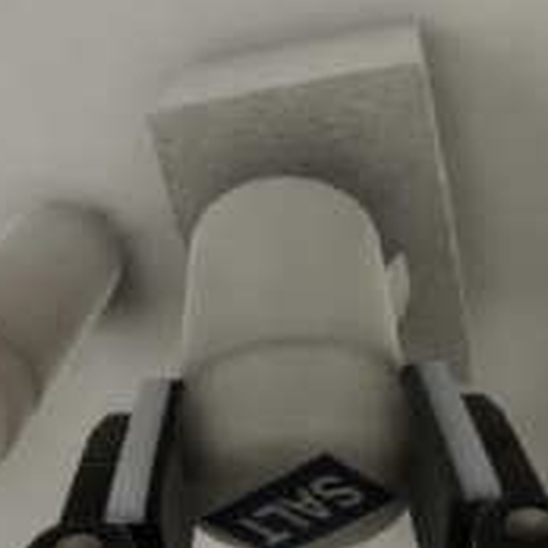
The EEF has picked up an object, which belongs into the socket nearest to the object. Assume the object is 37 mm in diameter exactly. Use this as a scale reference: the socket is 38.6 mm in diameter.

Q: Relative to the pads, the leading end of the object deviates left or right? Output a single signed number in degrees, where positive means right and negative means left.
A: 0.3

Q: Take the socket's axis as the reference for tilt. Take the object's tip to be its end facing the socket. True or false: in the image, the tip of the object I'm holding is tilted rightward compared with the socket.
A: False

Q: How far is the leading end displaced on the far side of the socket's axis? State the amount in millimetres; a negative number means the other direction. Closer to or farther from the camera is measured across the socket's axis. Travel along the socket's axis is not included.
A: -13.6

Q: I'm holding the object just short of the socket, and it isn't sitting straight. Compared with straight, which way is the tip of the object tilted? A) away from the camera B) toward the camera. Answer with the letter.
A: B

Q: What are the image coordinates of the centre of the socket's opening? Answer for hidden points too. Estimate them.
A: (320, 285)

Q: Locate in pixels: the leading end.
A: (284, 248)

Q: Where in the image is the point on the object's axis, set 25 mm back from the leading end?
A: (288, 339)

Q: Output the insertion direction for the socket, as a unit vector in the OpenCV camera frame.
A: [0.11, -0.37, 0.92]

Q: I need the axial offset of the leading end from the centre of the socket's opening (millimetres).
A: 13.3

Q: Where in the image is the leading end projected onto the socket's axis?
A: (314, 316)

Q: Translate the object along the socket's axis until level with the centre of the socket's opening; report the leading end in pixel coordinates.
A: (292, 220)
